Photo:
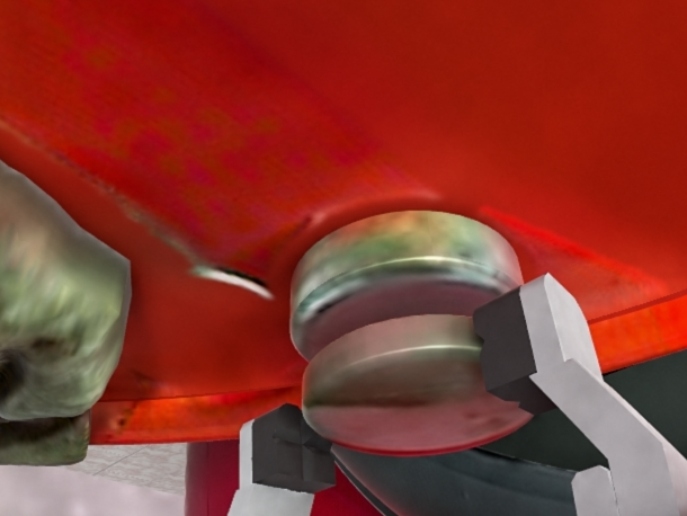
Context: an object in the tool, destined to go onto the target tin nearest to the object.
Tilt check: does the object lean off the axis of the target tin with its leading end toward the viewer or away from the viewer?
away

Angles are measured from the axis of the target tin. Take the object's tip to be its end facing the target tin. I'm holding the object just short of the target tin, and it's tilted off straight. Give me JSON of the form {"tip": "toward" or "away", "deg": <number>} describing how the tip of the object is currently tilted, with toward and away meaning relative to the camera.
{"tip": "away", "deg": 2}

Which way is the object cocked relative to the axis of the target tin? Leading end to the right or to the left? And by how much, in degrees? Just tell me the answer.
1° right

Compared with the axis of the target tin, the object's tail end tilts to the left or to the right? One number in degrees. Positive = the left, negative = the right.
+1

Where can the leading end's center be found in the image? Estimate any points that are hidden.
(423, 380)

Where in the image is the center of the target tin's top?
(411, 335)

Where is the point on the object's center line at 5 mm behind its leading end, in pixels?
(424, 400)

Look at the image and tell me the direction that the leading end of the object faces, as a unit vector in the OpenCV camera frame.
[-0.07, -0.88, 0.47]

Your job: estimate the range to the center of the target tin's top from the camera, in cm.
13.2 cm

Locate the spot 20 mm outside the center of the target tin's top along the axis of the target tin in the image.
(420, 413)

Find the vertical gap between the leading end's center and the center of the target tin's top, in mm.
12.1

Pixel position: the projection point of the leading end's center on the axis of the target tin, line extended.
(416, 381)

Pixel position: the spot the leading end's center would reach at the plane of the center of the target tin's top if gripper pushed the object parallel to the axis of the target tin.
(417, 334)

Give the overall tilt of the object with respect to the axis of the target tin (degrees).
3
